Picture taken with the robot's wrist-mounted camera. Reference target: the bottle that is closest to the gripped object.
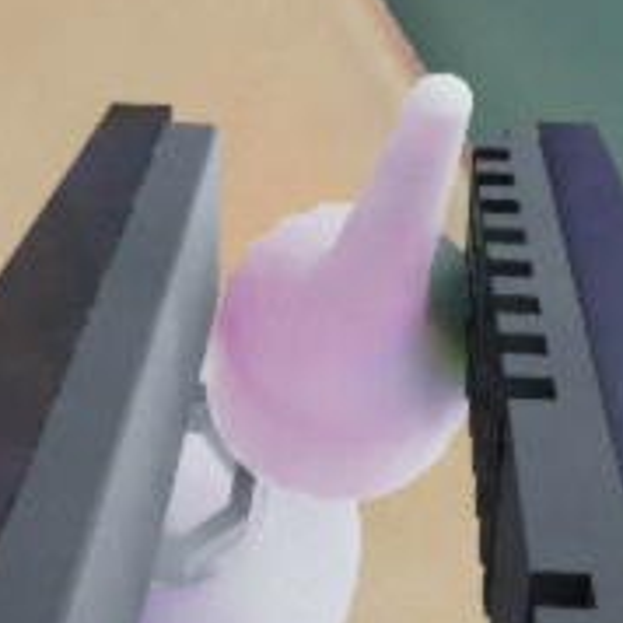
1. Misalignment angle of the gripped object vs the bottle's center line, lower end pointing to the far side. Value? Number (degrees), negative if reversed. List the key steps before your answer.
If it were straight, the gripped object would be seen about 23° from end-on
It's seen about 24° from end-on
Its top leans 24 - 23 = 1° to the far side, so its lower end points to the near side
So: -1
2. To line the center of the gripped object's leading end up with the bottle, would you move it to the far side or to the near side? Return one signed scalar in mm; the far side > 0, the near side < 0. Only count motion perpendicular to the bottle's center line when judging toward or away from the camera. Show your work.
Lower end at (331, 383), bottle at (163, 462)
Gap along the axis ≈ 4.1 mm
Pushed straight on, it lands at (324, 405)
Its miss has a component of 87.8 px to the far side
Scale that way ≈ 14.46 px/mm
Offset = 87.8 / 14.46 = 6.1 mm
So: -6.1
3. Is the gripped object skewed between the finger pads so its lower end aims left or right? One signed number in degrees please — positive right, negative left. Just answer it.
-8
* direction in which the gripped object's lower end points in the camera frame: [-0.16, 0.44, 0.88]
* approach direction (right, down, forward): [-0.14, 0.43, 0.89]
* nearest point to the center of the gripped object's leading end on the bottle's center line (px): (165, 441)
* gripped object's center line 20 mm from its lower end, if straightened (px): (377, 245)
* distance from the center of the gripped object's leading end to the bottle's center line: 11.3 mm
